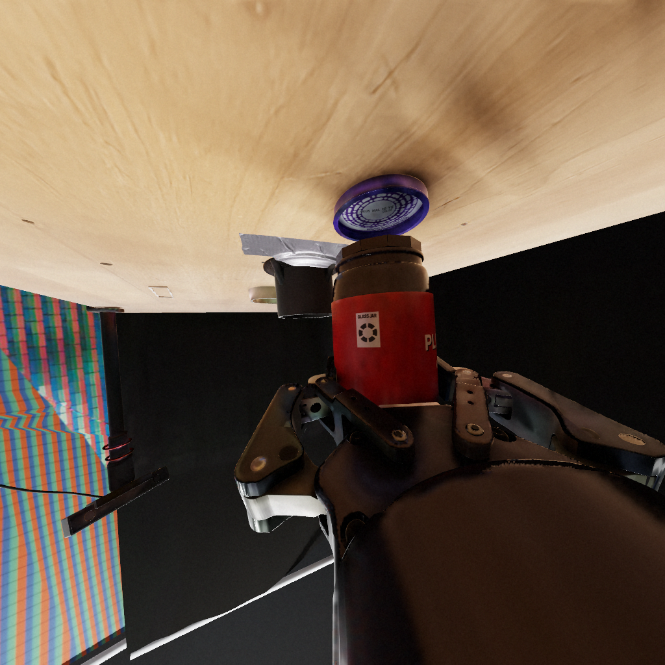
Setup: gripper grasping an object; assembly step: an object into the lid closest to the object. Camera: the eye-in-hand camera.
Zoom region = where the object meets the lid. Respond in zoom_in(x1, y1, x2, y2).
zoom_in(260, 140, 640, 520)
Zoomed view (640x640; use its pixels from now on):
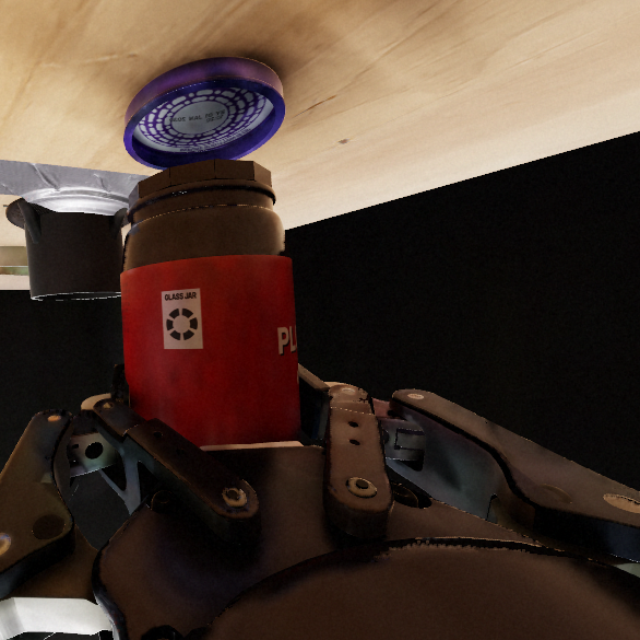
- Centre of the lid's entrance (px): [199, 135]
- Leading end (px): [196, 189]
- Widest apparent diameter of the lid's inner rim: 147 px
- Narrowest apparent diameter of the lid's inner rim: 74 px
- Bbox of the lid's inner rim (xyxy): [132, 88, 275, 167]
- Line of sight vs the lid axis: 63°
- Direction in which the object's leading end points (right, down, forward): [-0.06, -1.00, -0.02]
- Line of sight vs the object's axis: 70°
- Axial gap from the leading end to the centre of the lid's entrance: 0.0229 m
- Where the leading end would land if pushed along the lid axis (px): [193, 137]
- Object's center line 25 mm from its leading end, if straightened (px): [199, 247]

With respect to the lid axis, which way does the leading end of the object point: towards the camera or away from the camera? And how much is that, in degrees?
0°

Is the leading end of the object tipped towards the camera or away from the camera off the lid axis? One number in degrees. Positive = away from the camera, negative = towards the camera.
0
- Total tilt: 0°
